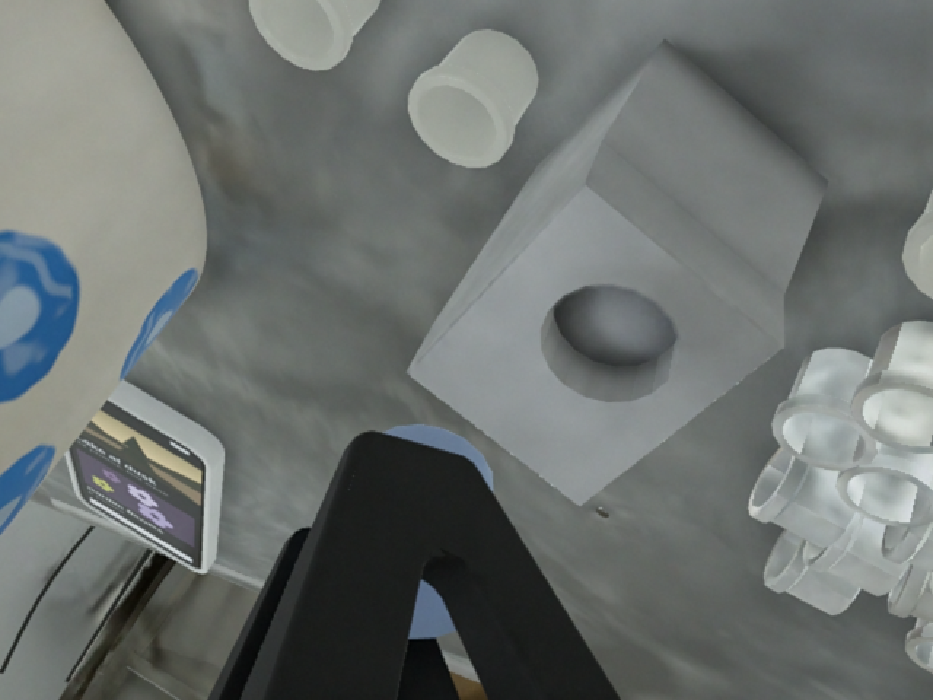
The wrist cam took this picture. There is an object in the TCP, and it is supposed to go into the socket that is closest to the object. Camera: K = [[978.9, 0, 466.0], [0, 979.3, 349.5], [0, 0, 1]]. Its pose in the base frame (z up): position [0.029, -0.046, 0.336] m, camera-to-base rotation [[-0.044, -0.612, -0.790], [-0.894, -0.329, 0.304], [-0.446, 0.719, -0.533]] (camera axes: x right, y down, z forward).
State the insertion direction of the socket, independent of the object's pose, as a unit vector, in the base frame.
[-0.33, 0.19, -0.92]
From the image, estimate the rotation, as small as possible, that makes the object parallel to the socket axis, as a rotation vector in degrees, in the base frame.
[-6, 1, 2]
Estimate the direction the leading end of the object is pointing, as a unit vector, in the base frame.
[-0.30, 0.29, -0.91]
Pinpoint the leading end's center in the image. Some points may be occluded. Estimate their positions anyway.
[426, 475]
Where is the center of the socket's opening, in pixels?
[608, 345]
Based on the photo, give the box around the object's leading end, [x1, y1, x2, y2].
[360, 421, 493, 525]
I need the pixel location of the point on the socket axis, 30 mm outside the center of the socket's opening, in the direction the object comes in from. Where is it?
[575, 472]
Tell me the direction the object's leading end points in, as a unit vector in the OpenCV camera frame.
[0.15, -0.57, 0.81]
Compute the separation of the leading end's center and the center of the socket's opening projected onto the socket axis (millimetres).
35.7 mm
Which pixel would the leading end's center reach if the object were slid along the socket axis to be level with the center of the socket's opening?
[494, 327]
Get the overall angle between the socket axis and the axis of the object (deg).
6.2 deg
